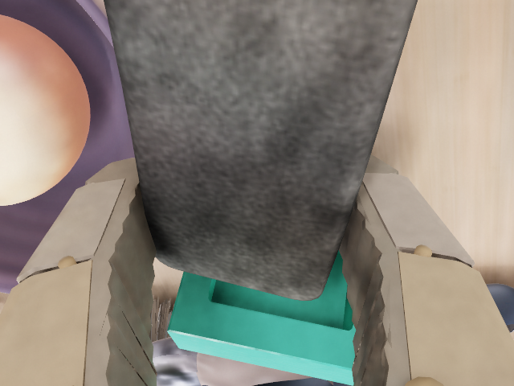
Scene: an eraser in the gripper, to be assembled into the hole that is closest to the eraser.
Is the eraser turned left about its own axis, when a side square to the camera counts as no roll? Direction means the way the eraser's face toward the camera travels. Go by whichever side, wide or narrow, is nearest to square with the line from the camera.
yes
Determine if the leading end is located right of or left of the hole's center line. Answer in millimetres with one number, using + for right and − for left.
-14.6
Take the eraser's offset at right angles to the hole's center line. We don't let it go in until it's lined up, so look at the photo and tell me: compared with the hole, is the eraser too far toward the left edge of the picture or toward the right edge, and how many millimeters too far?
Toward the left edge, 14.6 mm
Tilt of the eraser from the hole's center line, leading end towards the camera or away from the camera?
towards
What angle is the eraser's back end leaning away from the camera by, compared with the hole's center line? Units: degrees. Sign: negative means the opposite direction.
14.1
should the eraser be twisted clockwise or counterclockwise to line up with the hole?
counterclockwise
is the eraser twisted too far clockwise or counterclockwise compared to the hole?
clockwise
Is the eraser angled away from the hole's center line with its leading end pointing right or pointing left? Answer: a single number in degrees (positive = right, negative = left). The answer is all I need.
3.6
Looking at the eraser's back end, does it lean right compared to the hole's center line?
no
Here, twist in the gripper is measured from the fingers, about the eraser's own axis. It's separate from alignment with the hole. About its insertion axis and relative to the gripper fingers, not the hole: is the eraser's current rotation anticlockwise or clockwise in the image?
clockwise
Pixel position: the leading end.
(248, 243)
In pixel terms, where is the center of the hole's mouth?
(287, 269)
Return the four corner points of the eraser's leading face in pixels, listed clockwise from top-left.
(198, 190), (325, 219), (308, 305), (162, 268)
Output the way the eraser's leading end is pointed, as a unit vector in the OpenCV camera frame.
[-0.05, 0.65, 0.76]
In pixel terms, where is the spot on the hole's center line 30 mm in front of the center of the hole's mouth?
(299, 239)
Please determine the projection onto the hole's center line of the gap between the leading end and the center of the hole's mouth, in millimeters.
24.7
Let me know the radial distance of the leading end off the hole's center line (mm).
14.9
